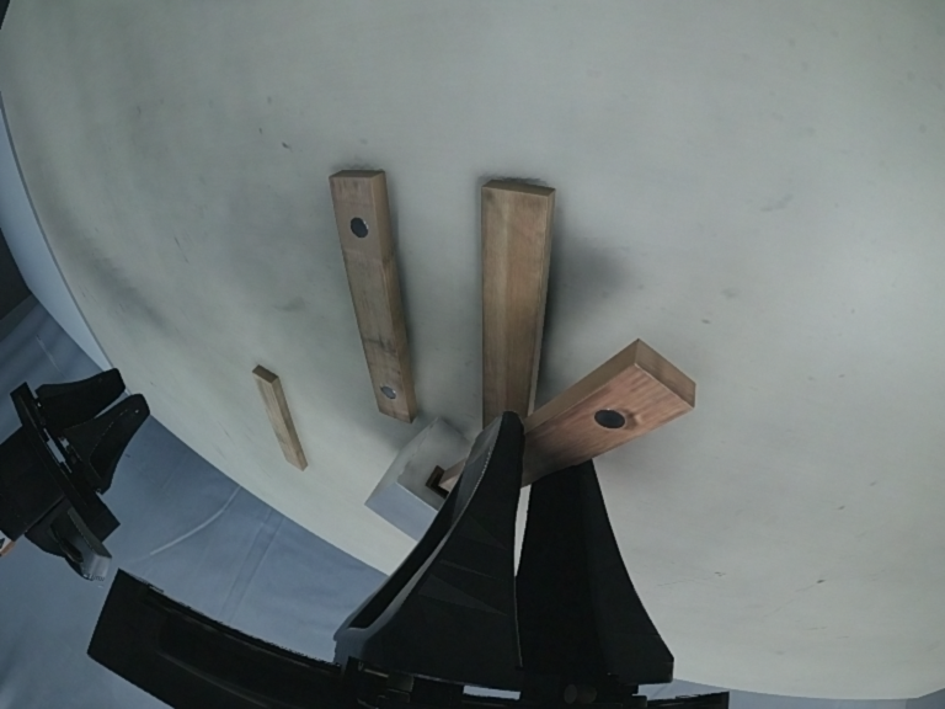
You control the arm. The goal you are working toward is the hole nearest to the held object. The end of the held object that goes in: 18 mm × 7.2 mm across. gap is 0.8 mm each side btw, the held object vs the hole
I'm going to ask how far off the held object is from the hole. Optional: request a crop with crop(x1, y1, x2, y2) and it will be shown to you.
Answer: crop(390, 440, 520, 570)
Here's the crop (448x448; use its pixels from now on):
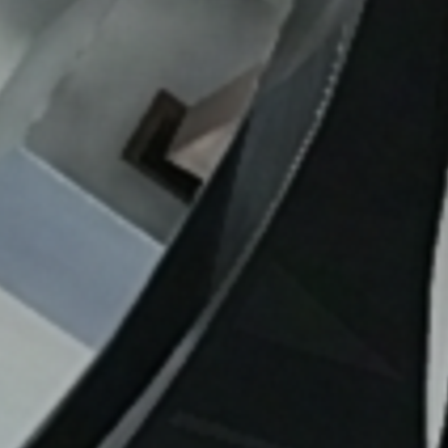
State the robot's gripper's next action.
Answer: Tilt the held object's rear end 5.3° further from the camera, pivoting on its leading end. Twist it 5.0° clockwise, as seen from its rear end. Then slide it straight in.
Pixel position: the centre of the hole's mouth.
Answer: x=219, y=178
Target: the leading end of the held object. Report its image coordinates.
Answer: x=241, y=168
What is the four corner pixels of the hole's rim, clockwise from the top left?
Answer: x=171, y=103, x=298, y=194, x=268, y=252, x=137, y=160
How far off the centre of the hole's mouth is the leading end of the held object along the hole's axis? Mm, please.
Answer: 5 mm
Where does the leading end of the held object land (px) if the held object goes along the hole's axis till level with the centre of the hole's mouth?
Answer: x=221, y=179
